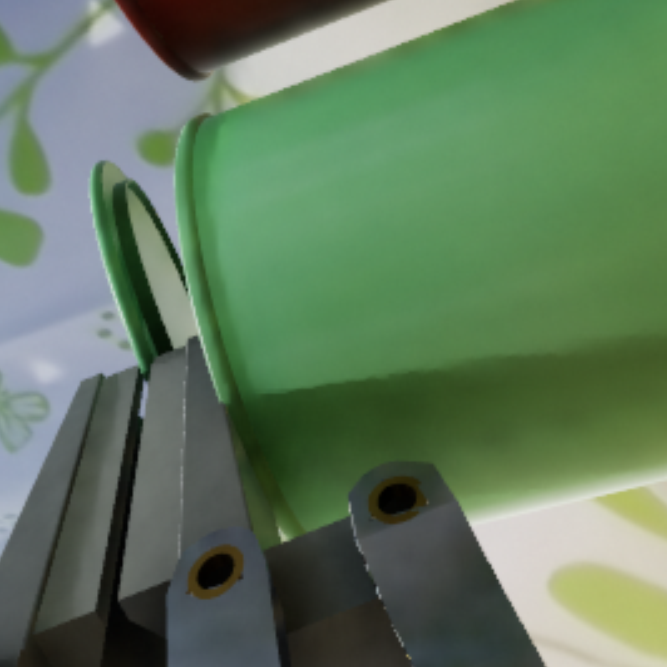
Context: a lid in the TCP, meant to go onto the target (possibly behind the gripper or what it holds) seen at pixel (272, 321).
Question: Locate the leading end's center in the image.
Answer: (184, 310)
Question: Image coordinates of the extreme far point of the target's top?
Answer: (307, 304)
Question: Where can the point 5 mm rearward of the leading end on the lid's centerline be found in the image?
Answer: (166, 317)
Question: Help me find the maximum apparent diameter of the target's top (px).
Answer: 469
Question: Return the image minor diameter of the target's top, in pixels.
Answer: 115
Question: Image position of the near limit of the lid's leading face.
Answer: (158, 309)
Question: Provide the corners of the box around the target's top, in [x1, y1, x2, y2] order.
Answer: [173, 116, 346, 569]
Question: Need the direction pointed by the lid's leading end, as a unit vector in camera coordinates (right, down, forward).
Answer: [0.92, -0.38, 0.06]
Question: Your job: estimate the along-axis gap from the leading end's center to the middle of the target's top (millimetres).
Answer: 24.4
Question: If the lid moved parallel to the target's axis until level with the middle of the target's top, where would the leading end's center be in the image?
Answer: (270, 282)
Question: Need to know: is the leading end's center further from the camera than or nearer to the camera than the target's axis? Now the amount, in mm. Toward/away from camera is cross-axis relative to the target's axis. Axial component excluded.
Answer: Unclear from this view: somewhere between 6.0 mm further and 18.0 mm further. A closer look or another angle would help.
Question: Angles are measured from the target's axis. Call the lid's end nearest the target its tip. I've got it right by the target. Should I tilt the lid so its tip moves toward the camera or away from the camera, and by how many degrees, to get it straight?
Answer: Tip toward the camera, 13°
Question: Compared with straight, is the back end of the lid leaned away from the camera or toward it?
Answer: Toward the camera
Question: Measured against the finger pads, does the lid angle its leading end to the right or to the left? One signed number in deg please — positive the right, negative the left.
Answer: 87
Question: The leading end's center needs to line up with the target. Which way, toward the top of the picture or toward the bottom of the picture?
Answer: Down
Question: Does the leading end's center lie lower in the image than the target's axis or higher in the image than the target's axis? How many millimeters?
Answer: 9.2 mm higher
